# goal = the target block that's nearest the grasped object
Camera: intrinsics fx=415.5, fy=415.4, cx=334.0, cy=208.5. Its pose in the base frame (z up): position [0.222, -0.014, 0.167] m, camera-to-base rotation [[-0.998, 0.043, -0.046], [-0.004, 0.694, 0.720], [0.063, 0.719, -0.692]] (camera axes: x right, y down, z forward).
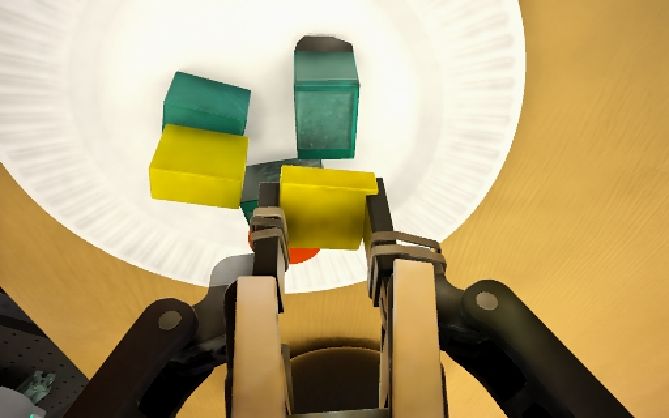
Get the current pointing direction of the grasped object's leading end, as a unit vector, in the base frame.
[0.01, -0.01, -1.00]

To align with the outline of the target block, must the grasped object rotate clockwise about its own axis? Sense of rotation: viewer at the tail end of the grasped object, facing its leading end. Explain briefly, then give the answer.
Across its leading end, its midline runs from (278, 198) to (364, 203)
Matched to the target block, that would run from (278, 202) to (365, 199)
So it's rolled about 8° clockwise
So: no

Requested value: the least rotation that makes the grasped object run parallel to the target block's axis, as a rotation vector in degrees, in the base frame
[1, 1, 0]

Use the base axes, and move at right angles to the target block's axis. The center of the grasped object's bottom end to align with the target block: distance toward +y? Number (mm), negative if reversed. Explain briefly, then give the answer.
Move to the right ≈ 3.7 mm, along [-1.00, -0.04, 0.00]
Move further from the camera ≈ -9.9 mm, along [-0.04, 1.00, 0.00]
y: 3.7 × -0.04 + -9.9 × 1.0 = -10.0 mm
So: -10.0

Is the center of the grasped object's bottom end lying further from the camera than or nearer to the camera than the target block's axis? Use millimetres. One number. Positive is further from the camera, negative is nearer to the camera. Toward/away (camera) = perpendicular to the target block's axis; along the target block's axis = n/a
+9.9

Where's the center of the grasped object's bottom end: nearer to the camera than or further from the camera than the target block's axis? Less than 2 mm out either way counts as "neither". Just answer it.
further

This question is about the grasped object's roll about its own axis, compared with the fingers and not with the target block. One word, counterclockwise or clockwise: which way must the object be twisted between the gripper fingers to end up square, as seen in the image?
counterclockwise

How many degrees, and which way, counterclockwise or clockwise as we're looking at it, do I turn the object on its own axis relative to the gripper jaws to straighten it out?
10 degrees counterclockwise

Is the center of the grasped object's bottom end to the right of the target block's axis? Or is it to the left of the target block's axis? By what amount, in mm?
left, 3.7 mm

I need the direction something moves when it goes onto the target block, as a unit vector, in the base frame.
[0.00, 0.00, -1.00]

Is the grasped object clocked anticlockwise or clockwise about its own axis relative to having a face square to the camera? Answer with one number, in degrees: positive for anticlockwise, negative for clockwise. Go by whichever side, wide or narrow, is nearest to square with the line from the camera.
-12

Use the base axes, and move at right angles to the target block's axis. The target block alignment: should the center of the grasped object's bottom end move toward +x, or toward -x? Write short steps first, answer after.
Move to the right ≈ 3.7 mm, along [-1.00, -0.04, 0.00]
Move further from the camera ≈ -9.9 mm, along [-0.04, 1.00, 0.00]
x: 3.7 × -1.0 + -9.9 × -0.04 = -3.3 mm
So: -x
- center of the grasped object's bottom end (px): (322, 201)
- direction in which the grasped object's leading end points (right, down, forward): [-0.08, -0.72, 0.69]
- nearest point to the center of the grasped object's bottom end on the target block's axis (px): (331, 179)
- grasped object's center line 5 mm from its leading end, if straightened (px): (322, 211)
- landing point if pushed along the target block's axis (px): (318, 146)
